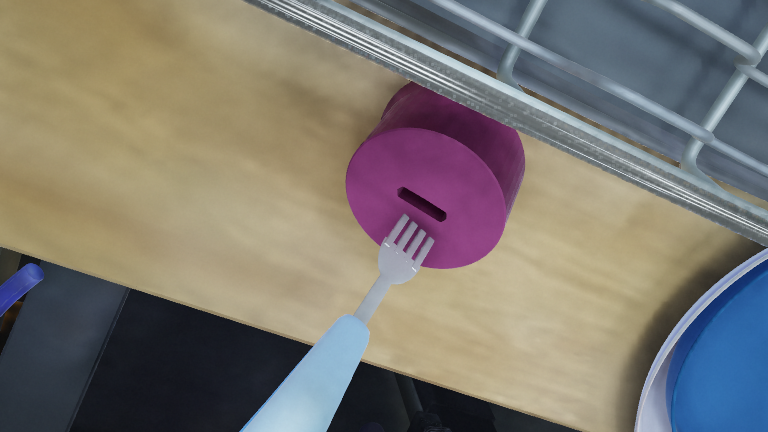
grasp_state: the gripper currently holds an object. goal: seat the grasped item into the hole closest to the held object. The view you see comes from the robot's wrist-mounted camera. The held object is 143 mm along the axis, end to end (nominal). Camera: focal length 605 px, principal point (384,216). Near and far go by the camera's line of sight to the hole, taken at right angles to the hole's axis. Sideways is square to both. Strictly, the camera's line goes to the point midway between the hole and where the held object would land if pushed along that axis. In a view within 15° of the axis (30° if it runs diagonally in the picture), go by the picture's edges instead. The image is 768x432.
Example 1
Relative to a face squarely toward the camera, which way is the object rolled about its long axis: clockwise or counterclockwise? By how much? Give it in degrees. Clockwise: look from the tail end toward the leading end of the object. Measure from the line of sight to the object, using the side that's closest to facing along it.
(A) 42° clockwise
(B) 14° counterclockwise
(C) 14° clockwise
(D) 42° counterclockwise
C
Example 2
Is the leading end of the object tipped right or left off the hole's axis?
Right
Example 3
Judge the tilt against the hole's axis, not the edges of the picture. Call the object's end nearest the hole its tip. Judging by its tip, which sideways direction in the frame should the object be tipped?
Left
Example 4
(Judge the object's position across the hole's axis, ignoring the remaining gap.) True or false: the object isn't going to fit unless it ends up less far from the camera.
True
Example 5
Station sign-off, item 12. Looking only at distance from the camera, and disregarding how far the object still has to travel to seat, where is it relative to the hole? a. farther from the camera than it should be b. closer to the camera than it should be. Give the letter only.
a
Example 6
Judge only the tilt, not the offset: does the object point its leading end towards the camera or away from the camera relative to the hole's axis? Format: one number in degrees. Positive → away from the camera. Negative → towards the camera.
-5
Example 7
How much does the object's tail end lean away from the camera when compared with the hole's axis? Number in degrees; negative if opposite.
+5
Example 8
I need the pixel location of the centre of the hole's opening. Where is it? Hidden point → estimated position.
(421,204)
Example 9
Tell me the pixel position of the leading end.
(419,227)
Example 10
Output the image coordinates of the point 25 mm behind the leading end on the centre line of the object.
(394,267)
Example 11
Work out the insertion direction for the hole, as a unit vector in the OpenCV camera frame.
[0.37, -0.57, 0.74]
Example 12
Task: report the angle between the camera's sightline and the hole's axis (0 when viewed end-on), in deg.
40
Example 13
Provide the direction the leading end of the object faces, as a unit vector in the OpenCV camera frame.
[0.43, -0.60, 0.67]
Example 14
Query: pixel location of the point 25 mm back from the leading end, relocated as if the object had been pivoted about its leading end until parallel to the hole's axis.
(398,264)
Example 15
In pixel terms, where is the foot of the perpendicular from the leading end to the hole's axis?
(419,207)
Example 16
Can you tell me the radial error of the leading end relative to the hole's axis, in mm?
10.3
